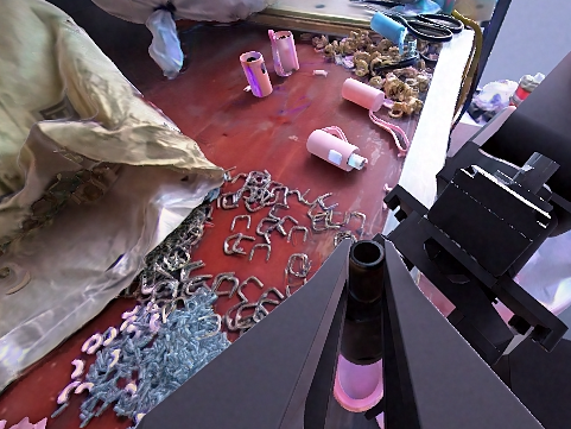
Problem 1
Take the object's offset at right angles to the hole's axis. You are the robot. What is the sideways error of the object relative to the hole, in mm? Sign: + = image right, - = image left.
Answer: +2 mm

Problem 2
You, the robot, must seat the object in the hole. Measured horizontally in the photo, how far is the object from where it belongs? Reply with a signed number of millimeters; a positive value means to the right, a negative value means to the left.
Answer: +2 mm

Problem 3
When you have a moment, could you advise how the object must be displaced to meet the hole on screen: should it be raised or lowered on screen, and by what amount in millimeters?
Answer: Lowered, 13 mm

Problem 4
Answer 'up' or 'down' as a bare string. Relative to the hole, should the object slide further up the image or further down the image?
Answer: down

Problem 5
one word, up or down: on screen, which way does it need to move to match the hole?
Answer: down

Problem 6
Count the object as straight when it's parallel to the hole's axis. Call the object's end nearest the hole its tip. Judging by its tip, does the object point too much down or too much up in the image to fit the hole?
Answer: down

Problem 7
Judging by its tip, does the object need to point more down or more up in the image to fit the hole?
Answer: up

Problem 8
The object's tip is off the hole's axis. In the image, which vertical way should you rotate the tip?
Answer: Up
